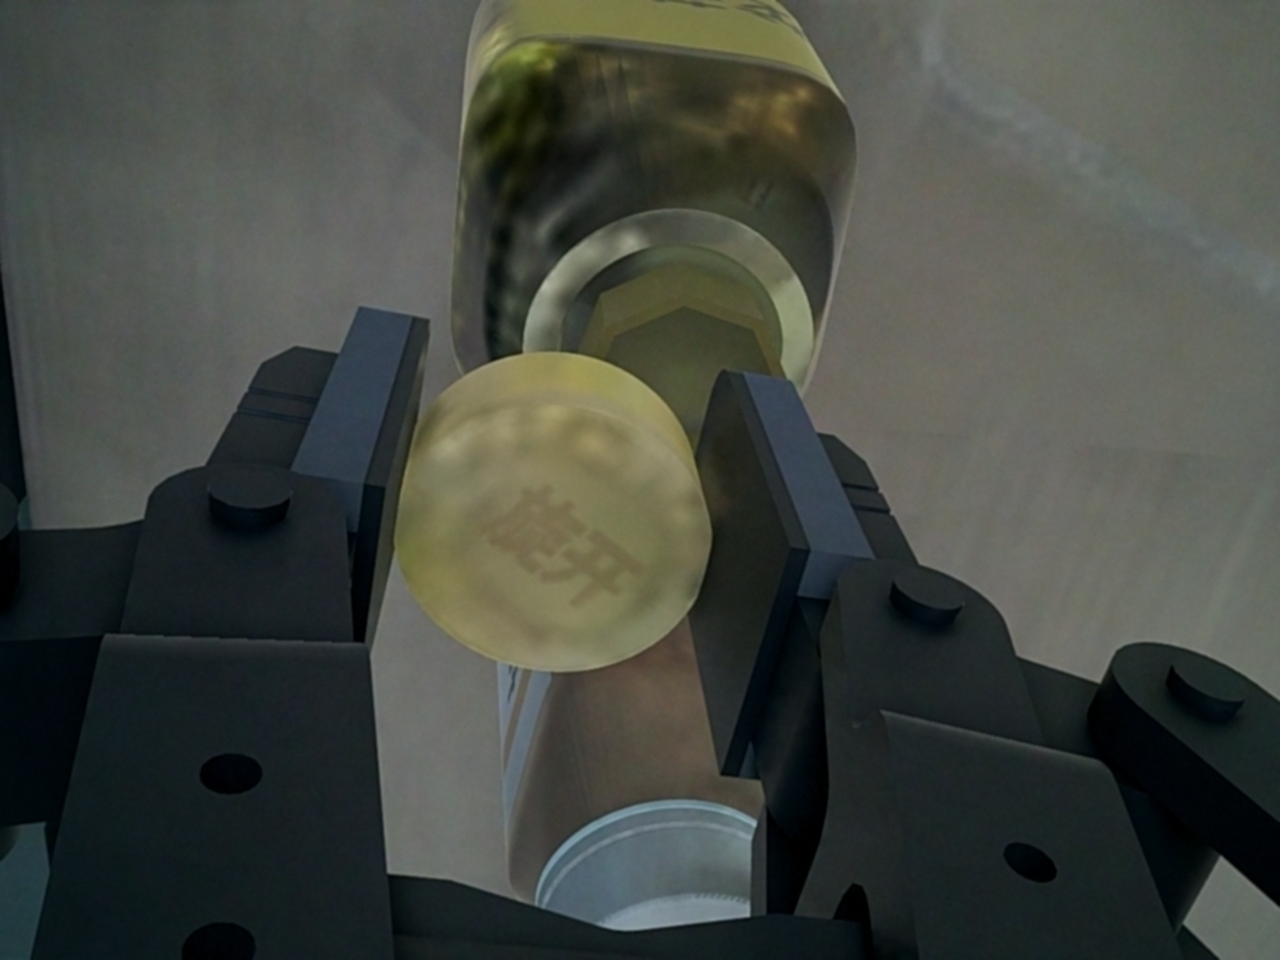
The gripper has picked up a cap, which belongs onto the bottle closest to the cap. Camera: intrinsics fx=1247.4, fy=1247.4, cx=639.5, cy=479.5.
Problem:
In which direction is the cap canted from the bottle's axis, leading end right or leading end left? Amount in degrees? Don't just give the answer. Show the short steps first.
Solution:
Leading end at (549, 481)
10 mm back along its center line: (548, 529)
If it were straight, that would be at (550, 532)
The difference has a component of 1.4 px left
At about 10.49 px/mm, that's 1.4 / 10.49 = 0.1 mm
Its rear end leans asin(0.1 / 10) = 1° that way, so its leading end points right
Answer: Right, 1°
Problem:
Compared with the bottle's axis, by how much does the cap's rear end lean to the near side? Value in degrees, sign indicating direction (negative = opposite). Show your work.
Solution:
If it were straight, the cap would be seen about 29° from end-on
It's seen about 28° from end-on
Its rear end leans 29 - 28 = 1° to the near side, so its leading end points to the far side
Answer: 1
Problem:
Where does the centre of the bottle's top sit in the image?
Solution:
(684, 396)
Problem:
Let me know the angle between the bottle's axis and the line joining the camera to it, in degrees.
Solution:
26°
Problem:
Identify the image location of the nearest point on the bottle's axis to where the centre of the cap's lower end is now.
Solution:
(700, 468)
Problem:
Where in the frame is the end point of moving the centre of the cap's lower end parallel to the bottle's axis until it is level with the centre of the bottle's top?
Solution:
(548, 408)
